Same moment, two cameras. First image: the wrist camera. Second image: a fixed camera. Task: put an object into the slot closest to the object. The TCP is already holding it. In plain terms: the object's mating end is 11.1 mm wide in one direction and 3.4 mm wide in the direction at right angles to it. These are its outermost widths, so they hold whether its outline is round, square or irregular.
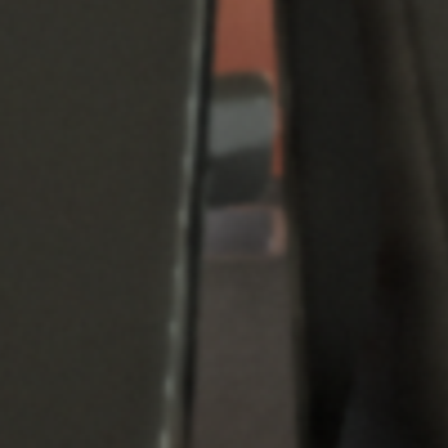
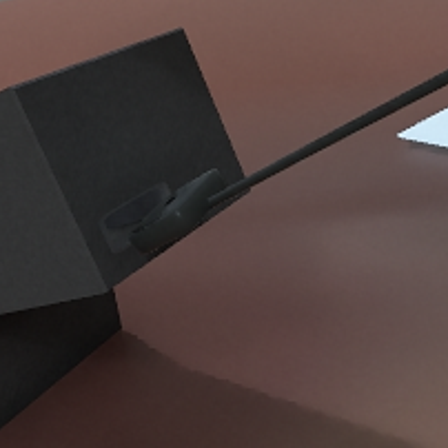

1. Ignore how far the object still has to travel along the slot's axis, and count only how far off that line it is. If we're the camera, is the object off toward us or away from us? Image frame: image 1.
away from us
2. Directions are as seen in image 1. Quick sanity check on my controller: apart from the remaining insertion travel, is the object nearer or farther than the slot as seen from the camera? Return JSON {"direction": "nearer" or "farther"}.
{"direction": "farther"}
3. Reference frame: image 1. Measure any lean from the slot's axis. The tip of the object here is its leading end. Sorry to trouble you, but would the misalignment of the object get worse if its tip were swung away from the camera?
Yes
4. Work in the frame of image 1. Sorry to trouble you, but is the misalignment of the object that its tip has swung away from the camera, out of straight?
Yes
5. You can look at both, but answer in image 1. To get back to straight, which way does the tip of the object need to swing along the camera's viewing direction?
Toward the camera
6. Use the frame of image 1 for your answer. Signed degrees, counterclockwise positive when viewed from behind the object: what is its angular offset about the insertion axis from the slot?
+10.1
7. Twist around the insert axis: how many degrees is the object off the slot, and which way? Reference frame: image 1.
10.1°, counterclockwise
